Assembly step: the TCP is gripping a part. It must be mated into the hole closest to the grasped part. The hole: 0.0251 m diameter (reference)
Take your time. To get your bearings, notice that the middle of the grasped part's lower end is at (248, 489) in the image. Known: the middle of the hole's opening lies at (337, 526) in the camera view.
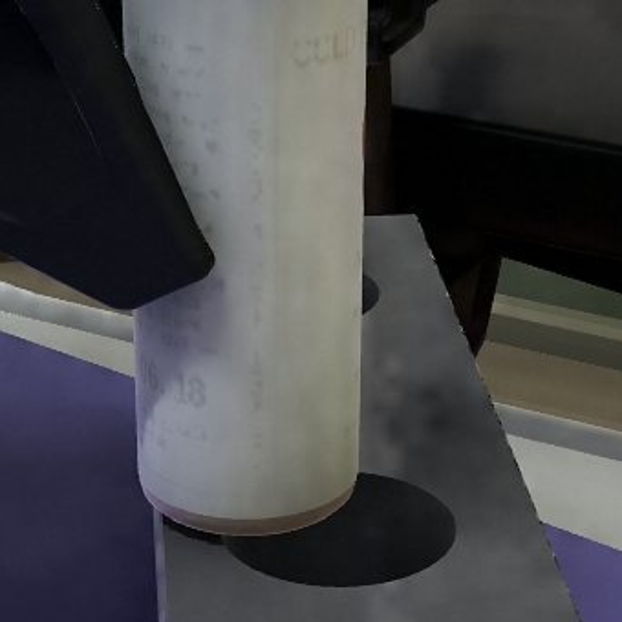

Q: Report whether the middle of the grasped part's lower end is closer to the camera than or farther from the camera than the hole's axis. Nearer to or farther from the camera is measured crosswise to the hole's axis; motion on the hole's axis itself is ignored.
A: Farther

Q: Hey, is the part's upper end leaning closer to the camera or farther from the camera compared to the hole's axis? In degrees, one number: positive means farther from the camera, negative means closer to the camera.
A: 0

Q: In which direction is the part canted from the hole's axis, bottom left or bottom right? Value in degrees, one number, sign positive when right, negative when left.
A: 0
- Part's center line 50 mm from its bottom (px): (245, 40)
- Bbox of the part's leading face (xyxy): [141, 441, 355, 542]
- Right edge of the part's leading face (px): (355, 489)
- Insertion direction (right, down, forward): [0.00, 0.90, 0.43]
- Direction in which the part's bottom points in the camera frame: [0.00, 0.90, 0.43]

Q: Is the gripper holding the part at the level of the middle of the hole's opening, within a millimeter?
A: Yes
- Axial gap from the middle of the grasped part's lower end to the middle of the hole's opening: 1 mm
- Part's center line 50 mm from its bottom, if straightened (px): (242, 40)
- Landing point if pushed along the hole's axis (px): (248, 495)
